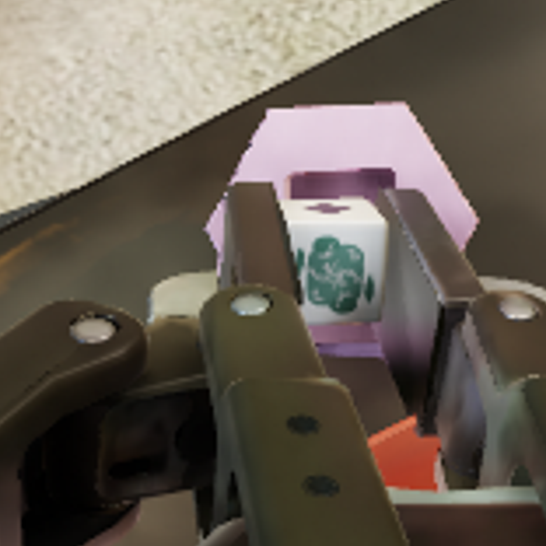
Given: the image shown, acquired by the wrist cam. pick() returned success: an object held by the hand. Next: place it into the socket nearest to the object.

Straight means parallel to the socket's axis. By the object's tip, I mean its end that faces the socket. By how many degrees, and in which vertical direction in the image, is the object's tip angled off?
12° up
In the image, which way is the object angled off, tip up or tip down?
Tip up
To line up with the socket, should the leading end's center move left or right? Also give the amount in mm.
Right, 3.7 mm
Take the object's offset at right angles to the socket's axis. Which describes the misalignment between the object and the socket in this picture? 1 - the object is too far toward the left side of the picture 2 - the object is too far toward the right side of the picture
1
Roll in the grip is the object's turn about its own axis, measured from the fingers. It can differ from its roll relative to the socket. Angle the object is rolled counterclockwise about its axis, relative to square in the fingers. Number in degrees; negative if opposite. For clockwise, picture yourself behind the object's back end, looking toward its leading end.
+2
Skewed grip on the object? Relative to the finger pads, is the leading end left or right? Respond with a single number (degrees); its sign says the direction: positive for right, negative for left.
+1
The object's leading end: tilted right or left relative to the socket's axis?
Left
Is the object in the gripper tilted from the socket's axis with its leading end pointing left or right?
Left
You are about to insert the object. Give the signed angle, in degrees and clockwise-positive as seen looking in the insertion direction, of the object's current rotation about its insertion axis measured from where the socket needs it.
+4°
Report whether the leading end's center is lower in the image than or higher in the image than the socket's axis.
Lower
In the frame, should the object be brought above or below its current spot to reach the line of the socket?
Above
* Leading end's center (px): (316, 247)
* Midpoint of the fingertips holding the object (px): (321, 242)
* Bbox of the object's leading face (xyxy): [265, 196, 368, 296]
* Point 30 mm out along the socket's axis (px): (332, 232)
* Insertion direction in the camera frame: [0.21, -0.03, 0.98]
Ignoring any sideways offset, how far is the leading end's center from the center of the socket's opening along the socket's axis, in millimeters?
Hard to tell when looking along the axis: probably 0 to 8 mm. A look from the side would help.
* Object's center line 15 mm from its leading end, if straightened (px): (310, 252)
